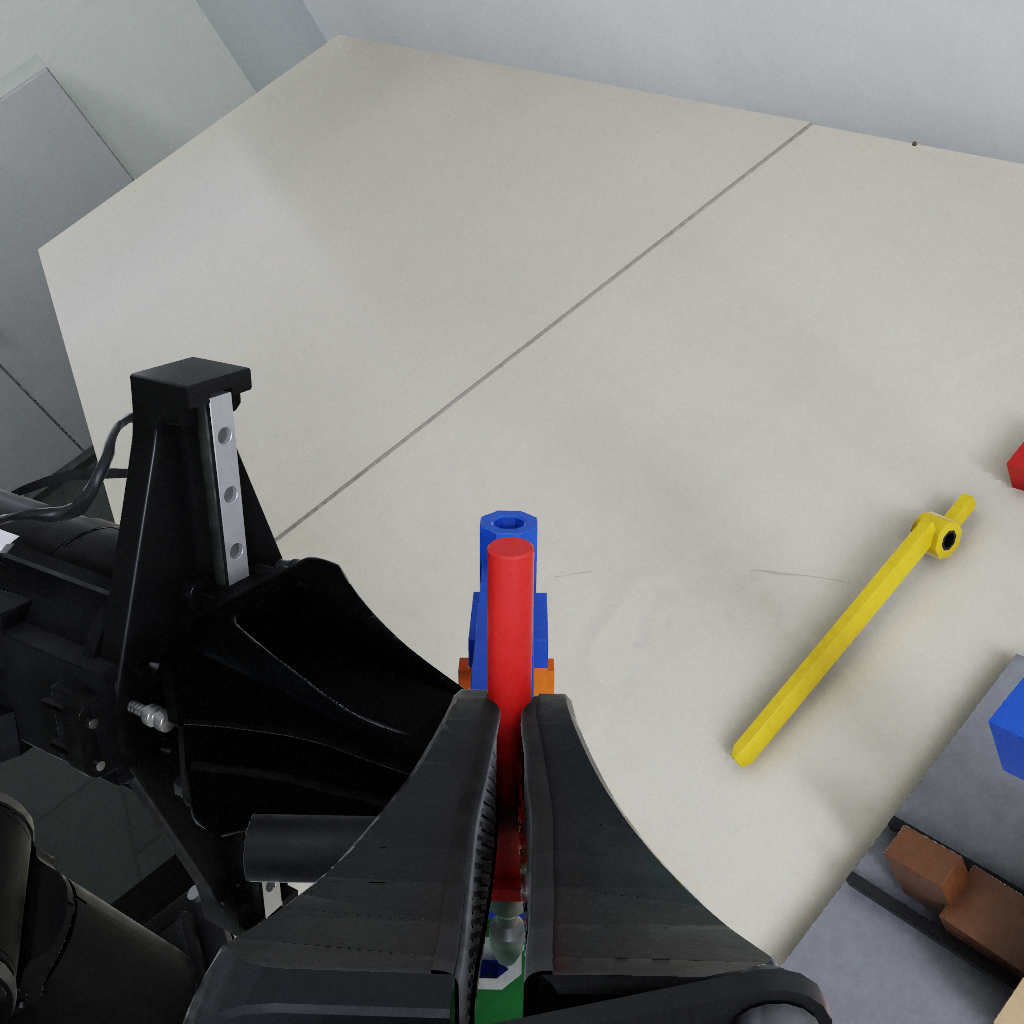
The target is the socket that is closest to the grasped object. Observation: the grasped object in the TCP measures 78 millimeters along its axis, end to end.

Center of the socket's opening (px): (489, 962)
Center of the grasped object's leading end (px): (506, 959)
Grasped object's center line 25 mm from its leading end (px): (507, 845)
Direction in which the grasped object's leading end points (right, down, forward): [-0.01, 0.90, 0.43]
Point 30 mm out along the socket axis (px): (490, 825)
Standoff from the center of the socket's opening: 3 mm
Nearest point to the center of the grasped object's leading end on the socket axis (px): (489, 951)
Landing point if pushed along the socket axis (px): (506, 971)
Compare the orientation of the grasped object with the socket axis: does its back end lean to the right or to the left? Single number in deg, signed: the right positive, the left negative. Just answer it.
-0.4
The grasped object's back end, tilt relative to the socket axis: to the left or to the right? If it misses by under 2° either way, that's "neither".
neither
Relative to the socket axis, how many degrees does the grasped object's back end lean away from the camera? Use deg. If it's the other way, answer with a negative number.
-0.5
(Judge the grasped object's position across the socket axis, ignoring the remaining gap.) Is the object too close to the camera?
Yes.
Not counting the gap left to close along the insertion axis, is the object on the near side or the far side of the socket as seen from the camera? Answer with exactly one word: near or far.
near
